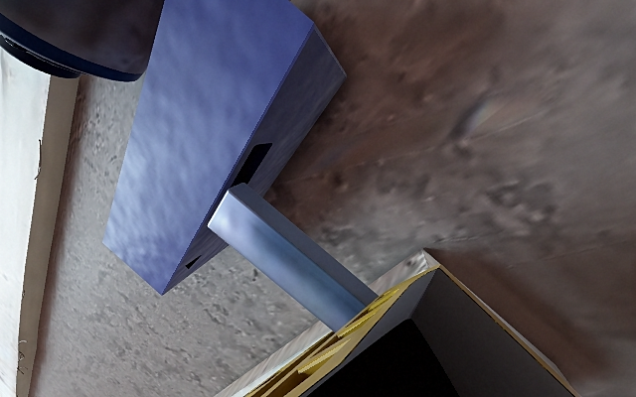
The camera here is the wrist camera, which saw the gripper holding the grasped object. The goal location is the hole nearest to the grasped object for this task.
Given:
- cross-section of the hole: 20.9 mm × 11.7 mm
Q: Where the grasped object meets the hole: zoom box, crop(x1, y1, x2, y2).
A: crop(10, 20, 380, 390)
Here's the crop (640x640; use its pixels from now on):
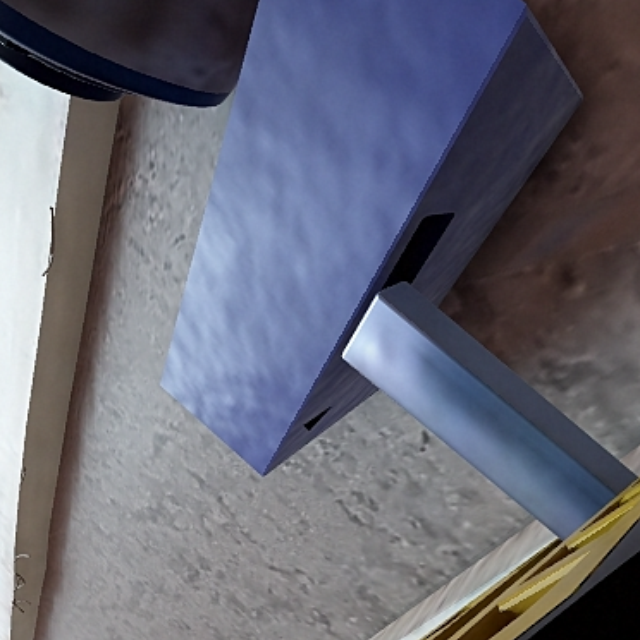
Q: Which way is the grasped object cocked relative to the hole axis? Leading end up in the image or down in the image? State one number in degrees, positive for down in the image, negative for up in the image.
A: +1
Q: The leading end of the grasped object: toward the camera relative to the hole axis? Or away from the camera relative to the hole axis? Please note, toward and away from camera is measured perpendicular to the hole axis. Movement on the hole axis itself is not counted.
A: toward
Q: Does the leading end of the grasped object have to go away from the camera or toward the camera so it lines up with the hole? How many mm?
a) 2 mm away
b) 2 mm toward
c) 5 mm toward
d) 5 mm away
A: d
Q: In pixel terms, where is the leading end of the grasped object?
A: [371, 317]
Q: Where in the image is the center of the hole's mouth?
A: [416, 255]
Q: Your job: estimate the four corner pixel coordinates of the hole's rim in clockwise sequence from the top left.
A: [424, 215], [456, 212], [410, 285], [375, 299]
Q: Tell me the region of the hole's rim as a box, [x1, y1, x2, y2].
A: [375, 212, 456, 299]
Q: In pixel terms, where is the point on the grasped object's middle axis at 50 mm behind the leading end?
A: [584, 495]
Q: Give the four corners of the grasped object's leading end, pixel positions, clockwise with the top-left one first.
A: [375, 290], [405, 277], [368, 339], [337, 357]
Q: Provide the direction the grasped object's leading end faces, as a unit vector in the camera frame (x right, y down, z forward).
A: [-0.76, -0.65, -0.02]
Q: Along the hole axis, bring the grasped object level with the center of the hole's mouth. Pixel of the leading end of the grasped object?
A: [353, 301]
